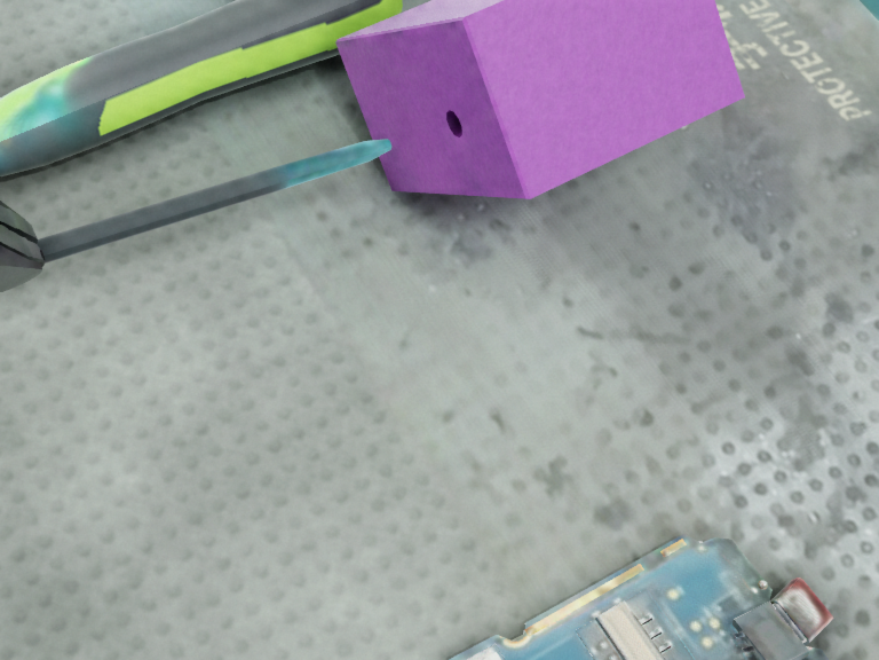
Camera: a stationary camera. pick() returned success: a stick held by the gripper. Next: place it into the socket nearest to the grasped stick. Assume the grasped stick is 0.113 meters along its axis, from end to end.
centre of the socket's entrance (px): x=454, y=123
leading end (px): x=389, y=144
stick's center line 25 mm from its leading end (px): x=253, y=186
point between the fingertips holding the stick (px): x=40, y=260
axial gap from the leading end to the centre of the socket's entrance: 10.0 mm
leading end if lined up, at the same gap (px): x=403, y=146
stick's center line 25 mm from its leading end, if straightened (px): x=258, y=202
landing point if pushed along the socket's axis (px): x=438, y=122
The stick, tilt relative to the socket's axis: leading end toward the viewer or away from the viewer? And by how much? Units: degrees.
2 degrees away
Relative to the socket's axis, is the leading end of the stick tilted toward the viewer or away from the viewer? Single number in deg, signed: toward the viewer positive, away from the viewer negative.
-2
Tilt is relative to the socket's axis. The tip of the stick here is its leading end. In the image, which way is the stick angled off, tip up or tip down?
Tip down
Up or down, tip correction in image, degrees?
Up 6°
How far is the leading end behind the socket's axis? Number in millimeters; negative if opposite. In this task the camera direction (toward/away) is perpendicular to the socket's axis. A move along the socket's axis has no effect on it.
5.9
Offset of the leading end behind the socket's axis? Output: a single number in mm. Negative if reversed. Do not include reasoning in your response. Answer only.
5.9
